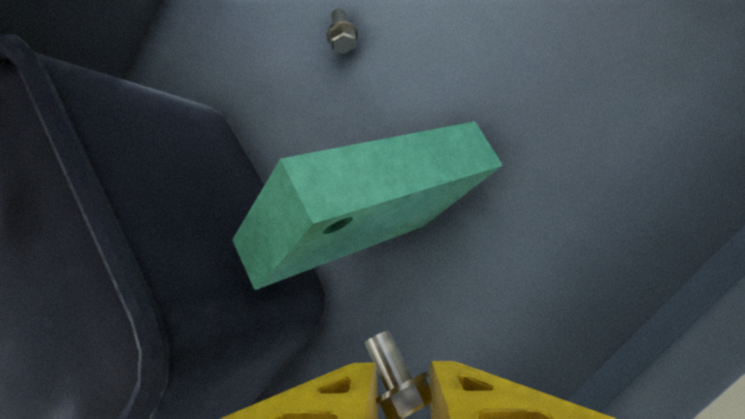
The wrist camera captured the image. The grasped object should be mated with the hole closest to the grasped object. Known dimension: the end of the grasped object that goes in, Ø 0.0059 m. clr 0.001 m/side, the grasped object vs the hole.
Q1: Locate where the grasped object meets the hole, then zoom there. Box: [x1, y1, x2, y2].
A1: [210, 129, 500, 419]
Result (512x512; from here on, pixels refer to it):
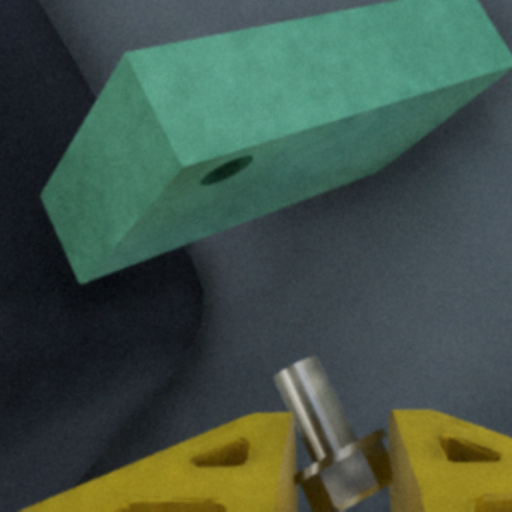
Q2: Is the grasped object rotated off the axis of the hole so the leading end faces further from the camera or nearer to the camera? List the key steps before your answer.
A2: Leading end at [295, 367]
10 mm back along its center line: [332, 444]
If it were straight, that would be at [333, 443]
The difference has a component of 1.3 px nearer to the camera
At about 0.94 px/mm, that's 1.3 / 0.94 = 1.4 mm
Its rear end leans asin(1.4 / 10) = 8° that way, so its leading end points further from the camera
Answer: Further
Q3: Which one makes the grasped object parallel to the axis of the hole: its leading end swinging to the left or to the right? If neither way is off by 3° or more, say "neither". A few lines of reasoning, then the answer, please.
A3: Leading end at [295, 367]
10 mm back along its center line: [332, 444]
If it were straight, that would be at [333, 443]
The difference has a component of 1.2 px to the left
At about 8.44 px/mm, that's 1.2 / 8.44 = 0.1 mm
Its rear end leans asin(0.1 / 10) = 1° that way, so its leading end points to the right
Answer: neither
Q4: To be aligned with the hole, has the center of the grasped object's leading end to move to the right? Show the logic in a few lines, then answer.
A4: Leading end at [295, 367], hole at [226, 170]
Gap along the axis ≈ 26.8 mm
Pushed straight in, it lands at [200, 178]
Its miss has a component of 26.9 px to the left
Scale that way ≈ 7.57 px/mm
Offset = 26.9 / 7.57 = 3.6 mm
Answer: Yes
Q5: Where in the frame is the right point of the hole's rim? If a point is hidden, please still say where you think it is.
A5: [253, 157]
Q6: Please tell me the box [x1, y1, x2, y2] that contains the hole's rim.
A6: [199, 155, 253, 185]
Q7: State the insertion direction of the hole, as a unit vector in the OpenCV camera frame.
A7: [-0.46, -0.86, 0.23]
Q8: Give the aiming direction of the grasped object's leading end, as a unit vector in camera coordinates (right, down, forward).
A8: [-0.44, -0.82, 0.36]
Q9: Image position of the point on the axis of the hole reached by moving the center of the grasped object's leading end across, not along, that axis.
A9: [320, 353]
